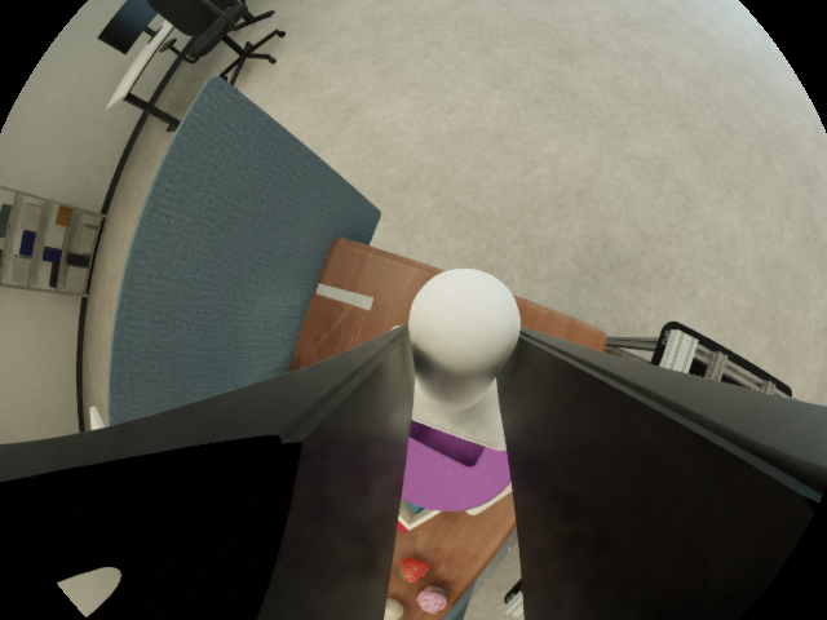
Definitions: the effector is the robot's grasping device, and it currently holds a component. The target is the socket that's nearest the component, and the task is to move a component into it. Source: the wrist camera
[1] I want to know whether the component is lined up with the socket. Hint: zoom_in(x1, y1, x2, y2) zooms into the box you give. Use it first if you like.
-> zoom_in(320, 140, 740, 560)
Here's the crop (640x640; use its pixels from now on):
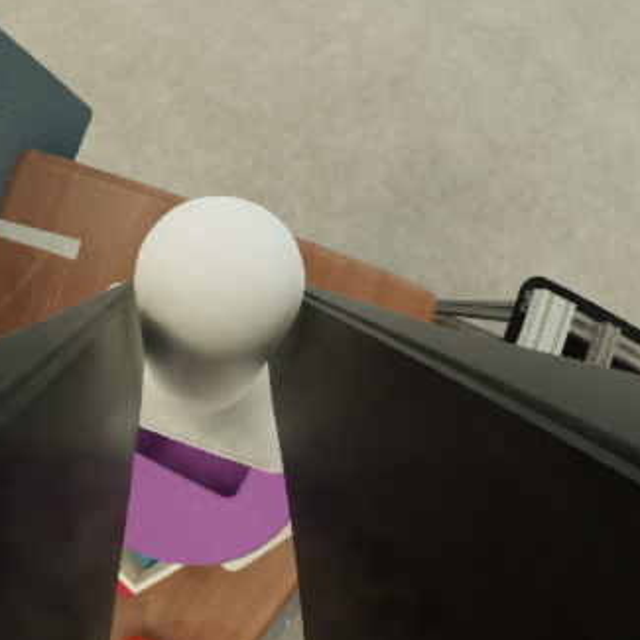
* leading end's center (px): x=196, y=380
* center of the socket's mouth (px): x=193, y=444
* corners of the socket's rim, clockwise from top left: x=158, y=390, x=265, y=439, x=232, y=501, x=124, y=445
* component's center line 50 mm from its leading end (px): x=224, y=258
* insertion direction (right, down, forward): [0.23, 0.60, 0.76]

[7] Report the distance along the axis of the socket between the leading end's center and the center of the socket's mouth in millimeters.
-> Unclear at this size: probably 84 to 104 mm. A closer look would help.
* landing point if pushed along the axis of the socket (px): x=228, y=473
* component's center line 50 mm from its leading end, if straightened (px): x=136, y=213

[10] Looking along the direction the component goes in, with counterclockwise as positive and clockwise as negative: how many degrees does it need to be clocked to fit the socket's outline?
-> -8°

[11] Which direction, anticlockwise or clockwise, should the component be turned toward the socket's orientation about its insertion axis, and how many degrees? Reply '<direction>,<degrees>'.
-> clockwise,8

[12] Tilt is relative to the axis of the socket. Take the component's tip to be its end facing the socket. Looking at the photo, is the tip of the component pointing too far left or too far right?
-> It's pointing too far left.

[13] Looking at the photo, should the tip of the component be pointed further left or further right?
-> It should be pointed further right.

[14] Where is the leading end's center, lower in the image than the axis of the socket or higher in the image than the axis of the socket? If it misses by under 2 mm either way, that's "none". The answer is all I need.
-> lower

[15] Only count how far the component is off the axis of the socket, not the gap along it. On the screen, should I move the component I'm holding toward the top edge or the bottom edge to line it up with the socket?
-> top

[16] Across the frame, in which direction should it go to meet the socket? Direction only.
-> left

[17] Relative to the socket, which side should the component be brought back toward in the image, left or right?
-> Left

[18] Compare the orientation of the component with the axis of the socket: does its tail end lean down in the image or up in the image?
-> down

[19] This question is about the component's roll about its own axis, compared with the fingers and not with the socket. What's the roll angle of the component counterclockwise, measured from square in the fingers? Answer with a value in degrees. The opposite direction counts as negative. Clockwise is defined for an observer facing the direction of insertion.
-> -21
